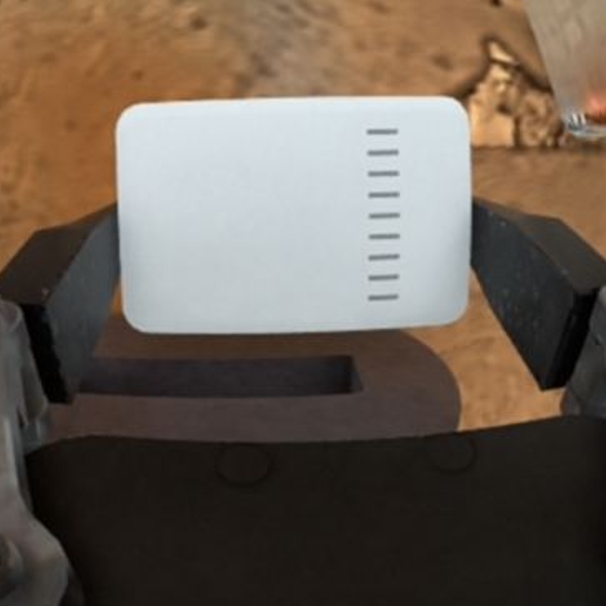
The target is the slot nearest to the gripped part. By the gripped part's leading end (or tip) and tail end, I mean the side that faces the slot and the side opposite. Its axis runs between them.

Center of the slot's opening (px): (205, 377)
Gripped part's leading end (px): (296, 321)
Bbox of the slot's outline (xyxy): [47, 354, 365, 392]
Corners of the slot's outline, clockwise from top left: (76, 356), (351, 354), (365, 392), (47, 390)
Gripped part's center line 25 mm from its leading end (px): (296, 218)
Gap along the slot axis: 1.82 cm
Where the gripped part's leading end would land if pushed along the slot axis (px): (296, 388)

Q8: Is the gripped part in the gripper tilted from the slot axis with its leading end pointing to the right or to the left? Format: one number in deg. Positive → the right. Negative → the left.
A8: -1

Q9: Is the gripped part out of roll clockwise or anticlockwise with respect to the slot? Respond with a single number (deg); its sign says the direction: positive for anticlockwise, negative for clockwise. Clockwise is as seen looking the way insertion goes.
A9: +1

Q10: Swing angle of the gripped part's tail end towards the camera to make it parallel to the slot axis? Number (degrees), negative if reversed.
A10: +4

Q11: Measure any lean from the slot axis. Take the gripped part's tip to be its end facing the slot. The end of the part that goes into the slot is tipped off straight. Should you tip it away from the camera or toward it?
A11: away

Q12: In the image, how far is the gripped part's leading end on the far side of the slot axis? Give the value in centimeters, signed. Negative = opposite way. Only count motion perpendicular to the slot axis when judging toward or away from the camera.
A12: -0.84

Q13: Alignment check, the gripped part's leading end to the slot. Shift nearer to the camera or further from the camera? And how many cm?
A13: 0.84 cm further

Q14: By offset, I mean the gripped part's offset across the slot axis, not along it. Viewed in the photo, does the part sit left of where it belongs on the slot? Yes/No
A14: No

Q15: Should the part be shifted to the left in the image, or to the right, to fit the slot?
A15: It should be shifted to the left.
